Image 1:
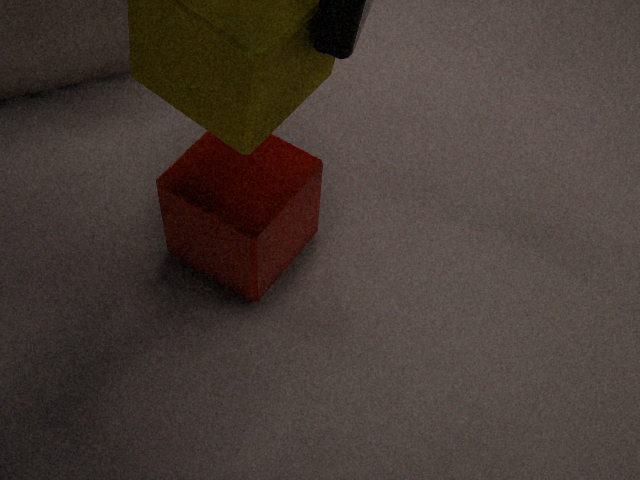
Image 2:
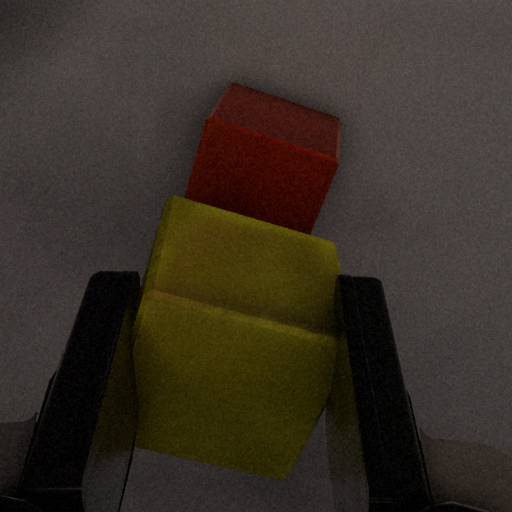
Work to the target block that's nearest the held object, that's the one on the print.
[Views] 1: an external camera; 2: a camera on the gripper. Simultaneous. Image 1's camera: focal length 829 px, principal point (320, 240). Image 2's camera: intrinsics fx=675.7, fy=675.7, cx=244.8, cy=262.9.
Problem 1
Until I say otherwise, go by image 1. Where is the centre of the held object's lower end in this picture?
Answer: (233, 74)
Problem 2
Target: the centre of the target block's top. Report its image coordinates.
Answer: (240, 170)
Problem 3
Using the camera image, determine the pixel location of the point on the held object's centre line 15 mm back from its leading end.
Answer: (239, 21)
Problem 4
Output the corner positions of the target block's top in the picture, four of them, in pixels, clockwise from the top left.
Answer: (151, 180), (227, 107), (326, 159), (254, 240)
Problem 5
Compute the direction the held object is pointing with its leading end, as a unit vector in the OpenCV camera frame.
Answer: [-0.16, 0.50, 0.85]
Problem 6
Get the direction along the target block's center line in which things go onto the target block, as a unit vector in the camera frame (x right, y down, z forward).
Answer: [-0.05, 0.59, 0.81]
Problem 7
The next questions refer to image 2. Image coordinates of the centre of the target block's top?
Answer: (253, 199)
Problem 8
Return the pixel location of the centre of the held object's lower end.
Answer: (229, 286)
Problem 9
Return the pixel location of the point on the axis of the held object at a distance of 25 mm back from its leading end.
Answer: (224, 384)
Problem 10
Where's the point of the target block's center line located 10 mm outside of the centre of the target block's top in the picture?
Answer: (246, 219)
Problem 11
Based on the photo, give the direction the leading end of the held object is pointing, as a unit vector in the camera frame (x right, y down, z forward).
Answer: [0.01, -0.55, 0.83]
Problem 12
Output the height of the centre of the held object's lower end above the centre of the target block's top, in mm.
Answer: 32.1 mm
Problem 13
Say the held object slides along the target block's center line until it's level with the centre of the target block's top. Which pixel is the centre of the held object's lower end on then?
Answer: (253, 208)
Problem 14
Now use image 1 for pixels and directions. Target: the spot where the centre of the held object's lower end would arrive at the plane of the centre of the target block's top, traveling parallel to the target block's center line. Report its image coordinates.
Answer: (237, 176)
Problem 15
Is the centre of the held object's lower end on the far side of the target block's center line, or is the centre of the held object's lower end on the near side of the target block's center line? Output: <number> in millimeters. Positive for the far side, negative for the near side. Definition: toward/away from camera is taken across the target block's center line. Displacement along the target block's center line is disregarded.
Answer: -2.1
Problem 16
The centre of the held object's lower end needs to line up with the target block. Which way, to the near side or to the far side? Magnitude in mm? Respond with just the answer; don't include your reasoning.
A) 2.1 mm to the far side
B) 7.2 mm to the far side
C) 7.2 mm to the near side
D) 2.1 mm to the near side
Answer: A
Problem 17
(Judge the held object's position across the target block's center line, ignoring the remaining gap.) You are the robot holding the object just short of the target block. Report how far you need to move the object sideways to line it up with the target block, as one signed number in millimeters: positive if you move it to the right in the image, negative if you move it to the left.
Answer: +0.7 mm
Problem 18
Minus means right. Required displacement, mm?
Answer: -0.7 mm
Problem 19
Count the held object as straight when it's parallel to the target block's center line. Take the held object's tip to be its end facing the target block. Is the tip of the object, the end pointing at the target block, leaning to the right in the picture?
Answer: No
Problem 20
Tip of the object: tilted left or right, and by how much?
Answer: Left by 6°
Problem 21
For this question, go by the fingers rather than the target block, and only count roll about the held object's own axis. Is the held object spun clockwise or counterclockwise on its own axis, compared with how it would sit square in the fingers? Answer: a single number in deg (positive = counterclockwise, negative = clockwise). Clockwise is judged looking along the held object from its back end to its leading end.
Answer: -16
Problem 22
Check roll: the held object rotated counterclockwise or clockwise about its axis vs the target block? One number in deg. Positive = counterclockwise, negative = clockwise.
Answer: -2
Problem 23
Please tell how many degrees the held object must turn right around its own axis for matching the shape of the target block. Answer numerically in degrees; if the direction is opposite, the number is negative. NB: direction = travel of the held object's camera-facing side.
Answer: 2
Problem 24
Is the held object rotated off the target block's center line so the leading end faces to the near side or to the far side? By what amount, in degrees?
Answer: far side, 6°
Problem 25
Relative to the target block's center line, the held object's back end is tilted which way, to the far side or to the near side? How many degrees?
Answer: near side, 6°
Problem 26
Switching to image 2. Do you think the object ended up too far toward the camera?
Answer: No
